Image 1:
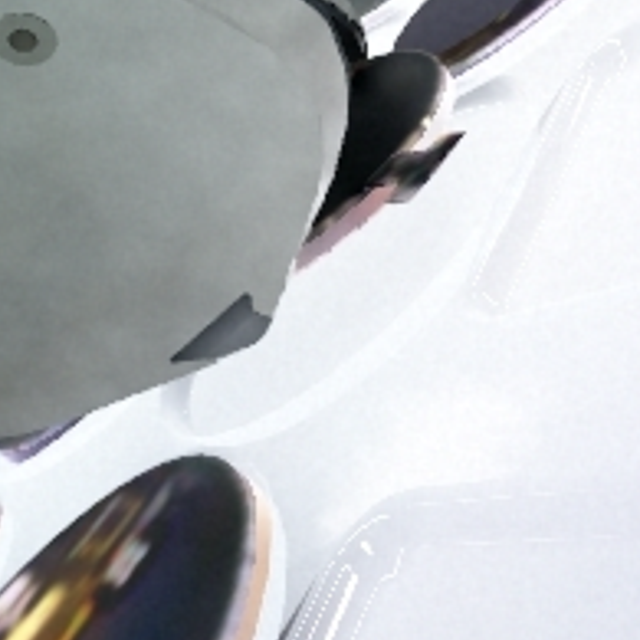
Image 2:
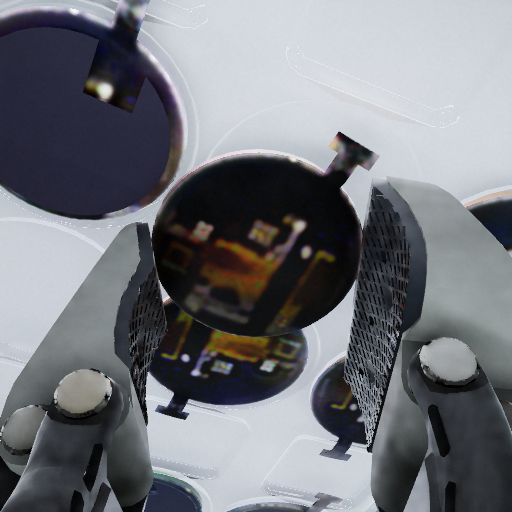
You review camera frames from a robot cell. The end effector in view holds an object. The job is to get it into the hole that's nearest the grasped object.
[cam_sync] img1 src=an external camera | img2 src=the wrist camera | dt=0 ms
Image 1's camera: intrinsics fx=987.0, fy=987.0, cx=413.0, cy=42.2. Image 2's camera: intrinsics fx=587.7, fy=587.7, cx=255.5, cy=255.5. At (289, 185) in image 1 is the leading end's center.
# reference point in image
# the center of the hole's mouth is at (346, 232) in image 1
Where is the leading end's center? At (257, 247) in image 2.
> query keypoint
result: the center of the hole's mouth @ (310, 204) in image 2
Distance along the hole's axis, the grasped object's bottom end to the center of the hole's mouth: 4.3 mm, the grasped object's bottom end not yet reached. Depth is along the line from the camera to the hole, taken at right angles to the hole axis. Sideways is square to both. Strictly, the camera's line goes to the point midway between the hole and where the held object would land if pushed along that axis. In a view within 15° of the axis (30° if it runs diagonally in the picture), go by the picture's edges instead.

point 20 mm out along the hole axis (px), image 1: (217, 93)
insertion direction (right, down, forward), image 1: [0.63, 0.74, 0.23]
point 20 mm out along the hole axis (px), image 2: (315, 264)
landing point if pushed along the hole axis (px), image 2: (257, 235)
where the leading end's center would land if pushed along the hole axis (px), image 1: (313, 211)
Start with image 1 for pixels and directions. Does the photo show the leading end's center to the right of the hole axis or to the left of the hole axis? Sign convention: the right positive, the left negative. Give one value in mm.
-1.1
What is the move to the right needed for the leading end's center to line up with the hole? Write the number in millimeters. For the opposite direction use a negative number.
1.1
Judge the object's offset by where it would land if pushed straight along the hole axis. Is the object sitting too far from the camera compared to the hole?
Yes
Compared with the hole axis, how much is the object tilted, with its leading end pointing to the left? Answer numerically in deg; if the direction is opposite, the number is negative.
7
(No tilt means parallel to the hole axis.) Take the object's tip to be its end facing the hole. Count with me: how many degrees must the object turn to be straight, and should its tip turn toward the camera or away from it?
5 degrees, toward the camera.
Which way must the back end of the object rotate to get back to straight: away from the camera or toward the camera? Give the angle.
Away from the camera, 5°
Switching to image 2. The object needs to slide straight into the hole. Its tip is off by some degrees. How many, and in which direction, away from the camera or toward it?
8 degrees, away from the camera.
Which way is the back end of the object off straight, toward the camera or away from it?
Toward the camera, by 8°.
